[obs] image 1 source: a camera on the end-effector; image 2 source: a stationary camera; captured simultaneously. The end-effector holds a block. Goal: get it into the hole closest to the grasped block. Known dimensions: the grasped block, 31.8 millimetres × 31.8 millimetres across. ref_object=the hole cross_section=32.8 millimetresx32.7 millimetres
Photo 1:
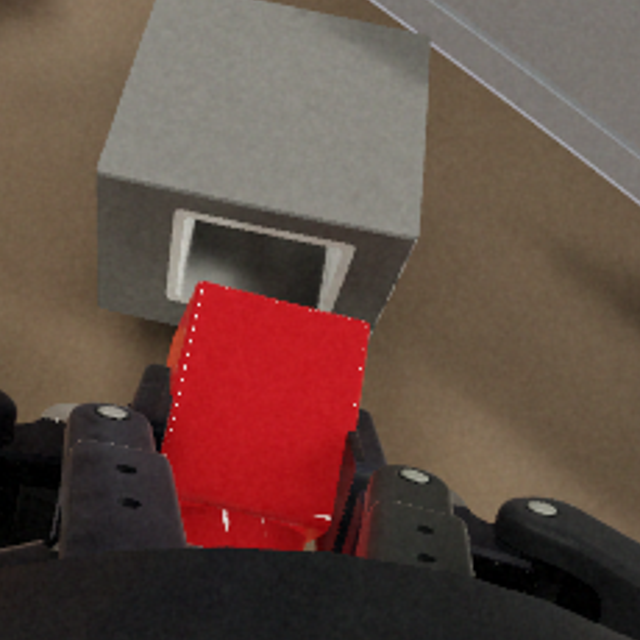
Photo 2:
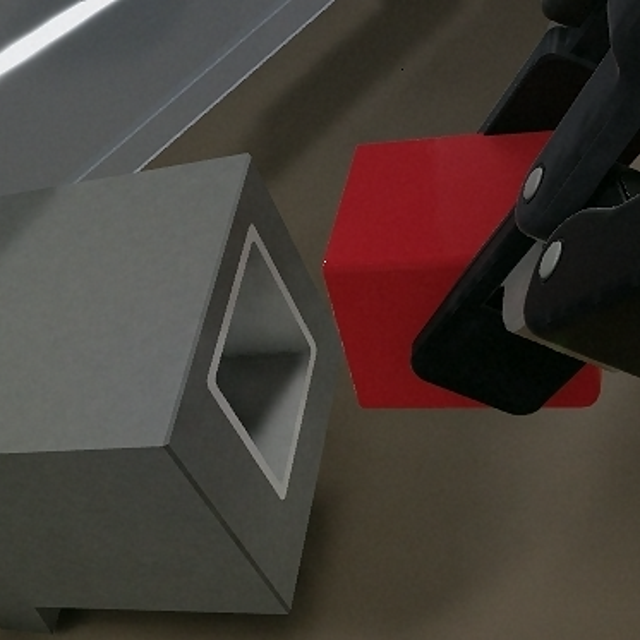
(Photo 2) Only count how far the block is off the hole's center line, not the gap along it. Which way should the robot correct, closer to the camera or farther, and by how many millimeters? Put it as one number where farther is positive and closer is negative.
+10 mm
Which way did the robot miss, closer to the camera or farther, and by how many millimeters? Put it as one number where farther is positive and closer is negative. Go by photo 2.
-10 mm
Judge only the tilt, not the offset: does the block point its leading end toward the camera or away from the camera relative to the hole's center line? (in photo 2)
Toward
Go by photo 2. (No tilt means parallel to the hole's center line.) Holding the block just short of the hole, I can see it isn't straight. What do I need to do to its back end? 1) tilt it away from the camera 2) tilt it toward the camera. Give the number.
2
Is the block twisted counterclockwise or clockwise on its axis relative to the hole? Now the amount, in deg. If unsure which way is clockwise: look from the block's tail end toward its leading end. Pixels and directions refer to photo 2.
Clockwise, 7°
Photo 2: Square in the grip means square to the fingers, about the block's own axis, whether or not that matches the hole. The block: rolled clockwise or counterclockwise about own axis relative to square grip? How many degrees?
Clockwise, 5°
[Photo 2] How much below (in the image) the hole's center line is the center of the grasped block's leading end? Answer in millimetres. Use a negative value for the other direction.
-14
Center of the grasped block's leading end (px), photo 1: [265, 332]
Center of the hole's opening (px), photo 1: [254, 274]
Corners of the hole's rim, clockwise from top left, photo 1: [184, 216], [343, 249], [315, 324], [175, 295]
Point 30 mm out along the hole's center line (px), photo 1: [229, 399]
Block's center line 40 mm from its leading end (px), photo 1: [225, 536]
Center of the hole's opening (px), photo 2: [267, 363]
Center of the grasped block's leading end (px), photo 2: [358, 277]
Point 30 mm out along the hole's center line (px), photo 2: [427, 351]
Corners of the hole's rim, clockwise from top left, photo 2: [253, 237], [312, 349], [281, 486], [213, 381]
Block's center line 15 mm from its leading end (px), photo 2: [449, 272]
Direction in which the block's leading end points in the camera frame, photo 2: [-0.92, 0.00, 0.39]
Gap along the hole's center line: 22 mm
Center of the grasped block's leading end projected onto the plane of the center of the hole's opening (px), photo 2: [239, 290]
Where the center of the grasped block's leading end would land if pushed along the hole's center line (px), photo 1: [283, 238]
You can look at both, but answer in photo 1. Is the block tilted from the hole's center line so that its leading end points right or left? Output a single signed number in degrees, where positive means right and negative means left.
0
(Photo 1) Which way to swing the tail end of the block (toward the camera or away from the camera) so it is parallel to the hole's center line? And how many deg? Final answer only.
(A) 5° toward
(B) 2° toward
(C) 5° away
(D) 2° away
A
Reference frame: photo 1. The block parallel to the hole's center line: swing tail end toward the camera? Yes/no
Yes
